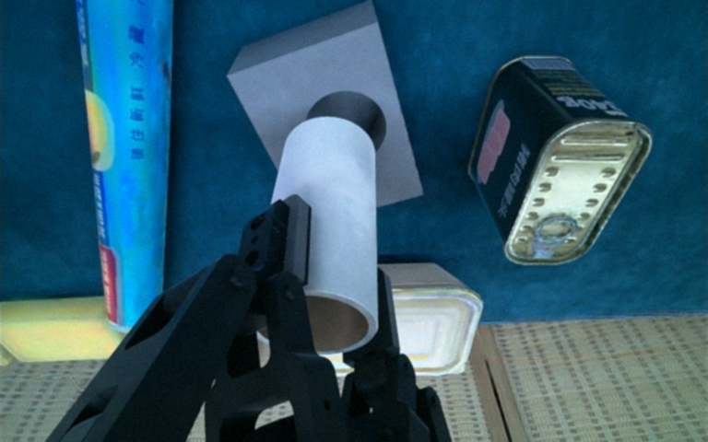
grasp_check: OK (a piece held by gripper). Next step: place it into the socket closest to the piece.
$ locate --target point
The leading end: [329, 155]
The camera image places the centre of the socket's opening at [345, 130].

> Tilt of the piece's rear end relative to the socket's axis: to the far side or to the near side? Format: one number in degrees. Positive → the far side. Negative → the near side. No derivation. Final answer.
7

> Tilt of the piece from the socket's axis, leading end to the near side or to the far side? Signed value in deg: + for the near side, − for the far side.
7

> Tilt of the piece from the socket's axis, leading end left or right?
right

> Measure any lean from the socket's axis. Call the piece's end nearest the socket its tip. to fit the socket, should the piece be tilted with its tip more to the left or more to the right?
left

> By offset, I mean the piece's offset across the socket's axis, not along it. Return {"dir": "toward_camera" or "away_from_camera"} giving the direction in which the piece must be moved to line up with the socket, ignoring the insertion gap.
{"dir": "away_from_camera"}

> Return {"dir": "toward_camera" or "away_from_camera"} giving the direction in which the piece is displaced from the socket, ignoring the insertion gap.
{"dir": "toward_camera"}
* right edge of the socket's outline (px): [386, 130]
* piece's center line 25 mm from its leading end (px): [326, 188]
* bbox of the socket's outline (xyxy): [304, 90, 386, 164]
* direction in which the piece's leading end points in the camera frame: [0.03, -0.73, 0.68]
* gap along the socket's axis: 32.8 mm
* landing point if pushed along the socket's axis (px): [330, 125]
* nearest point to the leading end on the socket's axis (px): [346, 160]
